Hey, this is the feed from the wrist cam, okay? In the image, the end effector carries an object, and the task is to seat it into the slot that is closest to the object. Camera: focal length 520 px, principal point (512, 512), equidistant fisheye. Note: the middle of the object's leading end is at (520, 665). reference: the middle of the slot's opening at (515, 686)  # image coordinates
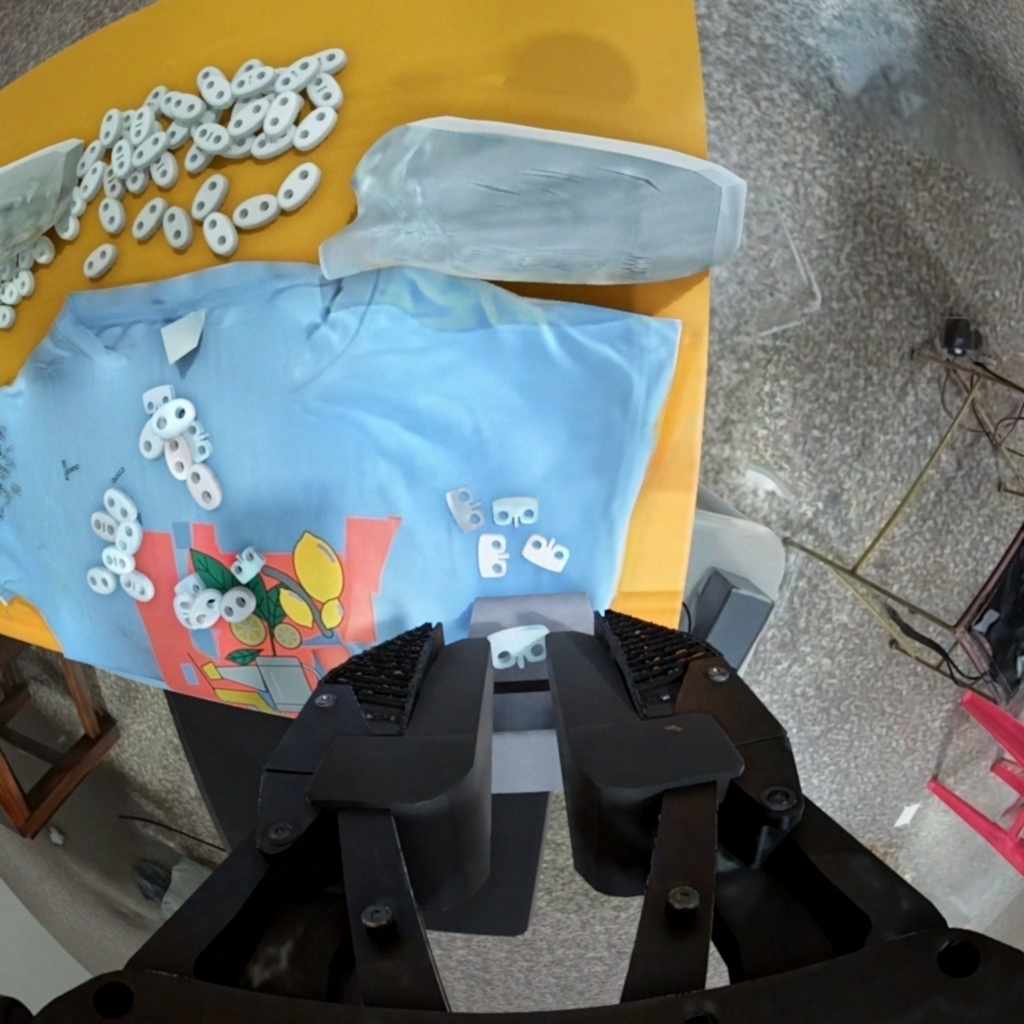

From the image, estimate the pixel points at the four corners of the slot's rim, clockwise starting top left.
(482, 682), (549, 678), (550, 691), (480, 694)
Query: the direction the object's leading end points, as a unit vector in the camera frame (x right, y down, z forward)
[0.07, 0.97, 0.22]
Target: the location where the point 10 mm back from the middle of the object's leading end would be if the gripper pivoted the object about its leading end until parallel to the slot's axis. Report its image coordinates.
(518, 637)
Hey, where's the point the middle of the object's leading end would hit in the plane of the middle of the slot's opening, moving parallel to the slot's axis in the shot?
(522, 686)
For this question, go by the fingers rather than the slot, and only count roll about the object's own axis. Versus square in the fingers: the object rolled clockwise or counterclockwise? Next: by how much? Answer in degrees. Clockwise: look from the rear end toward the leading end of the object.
counterclockwise, 15.2 degrees
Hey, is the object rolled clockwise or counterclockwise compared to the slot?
counterclockwise
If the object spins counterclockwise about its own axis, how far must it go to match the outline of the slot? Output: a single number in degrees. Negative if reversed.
-17.4
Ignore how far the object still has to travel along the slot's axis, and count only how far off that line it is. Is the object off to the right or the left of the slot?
It's off to the right.
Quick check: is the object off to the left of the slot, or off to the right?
It's off to the right.
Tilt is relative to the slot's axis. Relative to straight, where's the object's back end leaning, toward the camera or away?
It's leaning away from the camera.
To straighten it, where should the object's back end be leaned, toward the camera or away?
It should be leaned toward the camera.
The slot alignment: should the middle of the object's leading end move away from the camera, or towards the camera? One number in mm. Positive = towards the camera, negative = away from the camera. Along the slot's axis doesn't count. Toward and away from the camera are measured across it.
0
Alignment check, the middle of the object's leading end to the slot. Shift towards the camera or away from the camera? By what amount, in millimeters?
0 mm
